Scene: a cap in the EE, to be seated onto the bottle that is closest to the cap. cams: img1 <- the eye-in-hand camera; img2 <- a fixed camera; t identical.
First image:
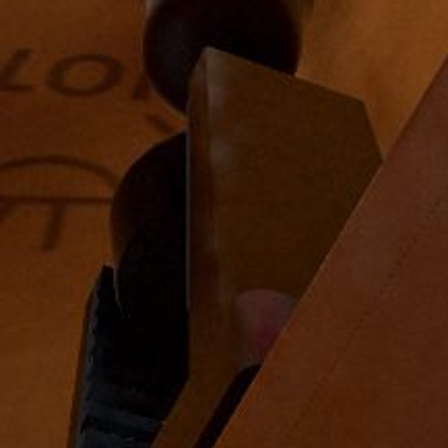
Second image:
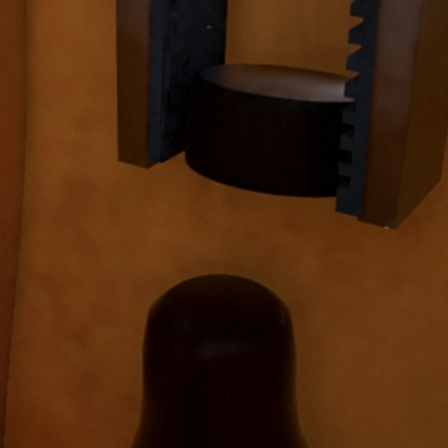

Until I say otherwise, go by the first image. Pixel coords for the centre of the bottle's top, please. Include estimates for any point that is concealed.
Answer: (218, 68)
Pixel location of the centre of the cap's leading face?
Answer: (218, 210)
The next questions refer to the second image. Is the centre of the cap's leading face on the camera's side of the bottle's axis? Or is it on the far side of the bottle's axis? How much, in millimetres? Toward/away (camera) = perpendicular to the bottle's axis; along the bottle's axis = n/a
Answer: 1.1 mm to the far side
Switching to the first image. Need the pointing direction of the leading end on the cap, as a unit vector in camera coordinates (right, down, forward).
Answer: [-0.13, -0.53, 0.84]
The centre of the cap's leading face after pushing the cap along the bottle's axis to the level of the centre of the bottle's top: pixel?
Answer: (228, 121)
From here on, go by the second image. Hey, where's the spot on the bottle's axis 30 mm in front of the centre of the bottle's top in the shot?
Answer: (217, 146)
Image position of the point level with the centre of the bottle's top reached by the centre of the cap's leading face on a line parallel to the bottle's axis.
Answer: (276, 299)
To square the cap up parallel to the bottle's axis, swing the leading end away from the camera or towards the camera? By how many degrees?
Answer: 12 degrees away
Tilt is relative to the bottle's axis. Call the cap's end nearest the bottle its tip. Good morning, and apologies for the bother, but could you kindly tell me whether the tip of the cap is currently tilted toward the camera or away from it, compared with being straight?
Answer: Toward
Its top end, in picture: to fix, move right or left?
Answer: left
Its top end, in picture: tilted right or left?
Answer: right
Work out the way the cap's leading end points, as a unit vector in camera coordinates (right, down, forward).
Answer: [-0.09, 0.98, 0.17]
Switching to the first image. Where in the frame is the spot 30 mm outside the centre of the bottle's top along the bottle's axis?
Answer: (202, 169)
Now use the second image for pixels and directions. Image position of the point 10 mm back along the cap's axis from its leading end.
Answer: (285, 110)
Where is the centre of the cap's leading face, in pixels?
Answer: (278, 169)
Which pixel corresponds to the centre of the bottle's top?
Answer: (218, 302)
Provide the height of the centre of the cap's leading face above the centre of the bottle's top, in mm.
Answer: 25.3
